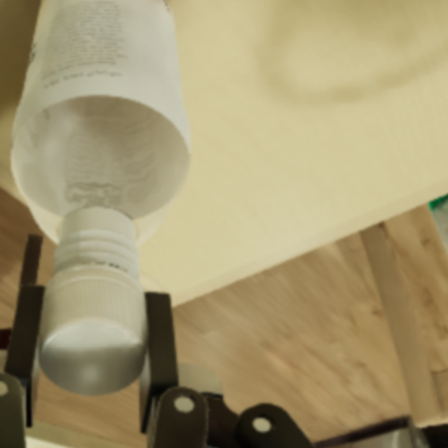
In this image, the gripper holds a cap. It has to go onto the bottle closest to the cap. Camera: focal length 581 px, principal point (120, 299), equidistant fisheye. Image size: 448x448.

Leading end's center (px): (94, 306)
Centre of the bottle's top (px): (95, 286)
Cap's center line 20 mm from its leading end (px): (92, 352)
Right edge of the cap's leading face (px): (148, 308)
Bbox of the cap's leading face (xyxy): [40, 262, 148, 345]
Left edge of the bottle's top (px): (54, 285)
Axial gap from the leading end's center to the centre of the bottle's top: 6.8 mm
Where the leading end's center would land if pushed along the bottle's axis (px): (94, 287)
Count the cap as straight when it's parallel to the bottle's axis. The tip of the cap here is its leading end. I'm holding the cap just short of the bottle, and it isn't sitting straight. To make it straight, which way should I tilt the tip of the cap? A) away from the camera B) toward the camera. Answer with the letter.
B
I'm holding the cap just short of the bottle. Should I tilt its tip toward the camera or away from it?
Toward the camera.
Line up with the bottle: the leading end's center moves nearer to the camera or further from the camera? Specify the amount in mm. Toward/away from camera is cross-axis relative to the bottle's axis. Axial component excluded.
Nearer, 0.6 mm
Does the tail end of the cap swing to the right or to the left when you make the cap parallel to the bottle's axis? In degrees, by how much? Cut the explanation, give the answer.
Right, 1°
